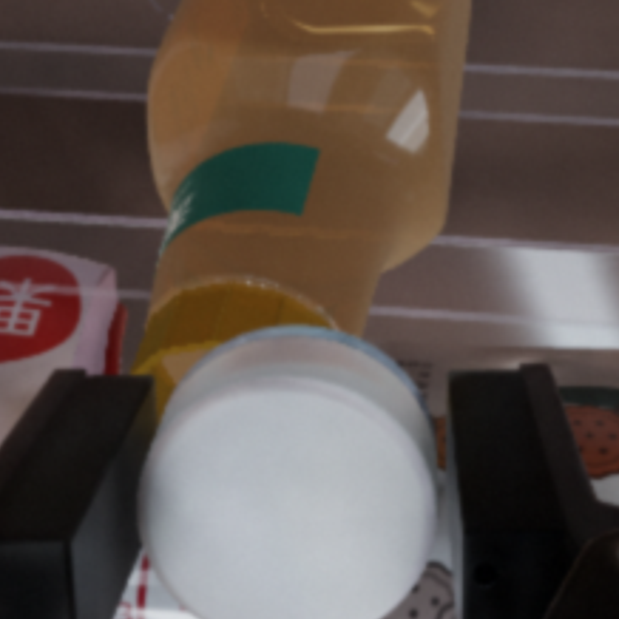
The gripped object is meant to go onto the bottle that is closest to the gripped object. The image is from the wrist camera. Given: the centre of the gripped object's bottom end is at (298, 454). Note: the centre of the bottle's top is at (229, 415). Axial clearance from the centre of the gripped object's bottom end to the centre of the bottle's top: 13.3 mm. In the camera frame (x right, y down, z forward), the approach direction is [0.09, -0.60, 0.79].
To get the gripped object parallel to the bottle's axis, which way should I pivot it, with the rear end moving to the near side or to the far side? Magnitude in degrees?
far side, 25°
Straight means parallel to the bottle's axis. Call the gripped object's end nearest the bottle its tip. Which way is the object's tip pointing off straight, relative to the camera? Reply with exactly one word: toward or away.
away
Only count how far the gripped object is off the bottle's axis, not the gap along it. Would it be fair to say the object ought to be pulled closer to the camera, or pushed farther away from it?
pushed
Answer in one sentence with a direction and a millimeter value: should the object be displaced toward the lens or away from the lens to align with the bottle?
It should be displaced 12.1 mm away from the lens.
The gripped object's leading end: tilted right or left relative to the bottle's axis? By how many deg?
0°
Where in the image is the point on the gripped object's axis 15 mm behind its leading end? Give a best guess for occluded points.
(288, 511)
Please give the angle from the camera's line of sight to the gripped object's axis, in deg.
28°
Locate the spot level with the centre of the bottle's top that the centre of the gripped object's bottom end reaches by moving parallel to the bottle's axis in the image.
(313, 381)
